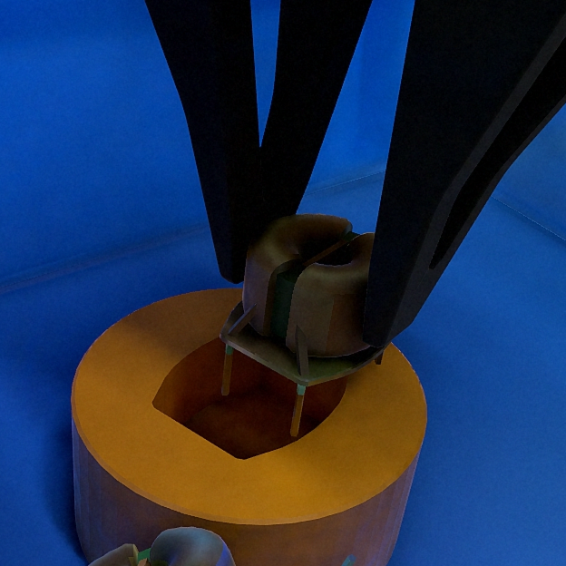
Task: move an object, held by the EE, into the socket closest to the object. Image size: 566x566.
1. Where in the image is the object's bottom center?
(304, 377)
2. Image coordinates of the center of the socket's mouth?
(256, 385)
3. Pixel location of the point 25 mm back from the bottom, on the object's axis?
(323, 266)
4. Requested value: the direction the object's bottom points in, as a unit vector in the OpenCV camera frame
[-0.17, 0.84, 0.52]
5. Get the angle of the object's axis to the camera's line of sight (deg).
51 degrees
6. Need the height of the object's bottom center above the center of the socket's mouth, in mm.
2.0 mm
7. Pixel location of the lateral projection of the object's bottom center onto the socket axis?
(257, 376)
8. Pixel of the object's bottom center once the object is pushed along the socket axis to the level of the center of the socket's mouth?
(303, 385)
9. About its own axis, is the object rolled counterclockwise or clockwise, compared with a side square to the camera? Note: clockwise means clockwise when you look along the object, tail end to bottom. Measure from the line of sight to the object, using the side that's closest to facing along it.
Clockwise
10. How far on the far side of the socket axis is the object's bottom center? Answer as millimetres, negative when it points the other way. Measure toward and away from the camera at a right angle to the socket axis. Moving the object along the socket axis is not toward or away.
1.5
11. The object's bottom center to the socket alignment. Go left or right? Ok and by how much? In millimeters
Left, 8.9 mm
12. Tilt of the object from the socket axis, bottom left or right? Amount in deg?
0 degrees
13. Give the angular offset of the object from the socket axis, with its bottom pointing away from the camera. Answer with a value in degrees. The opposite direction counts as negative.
-1
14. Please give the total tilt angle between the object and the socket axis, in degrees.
1 degree
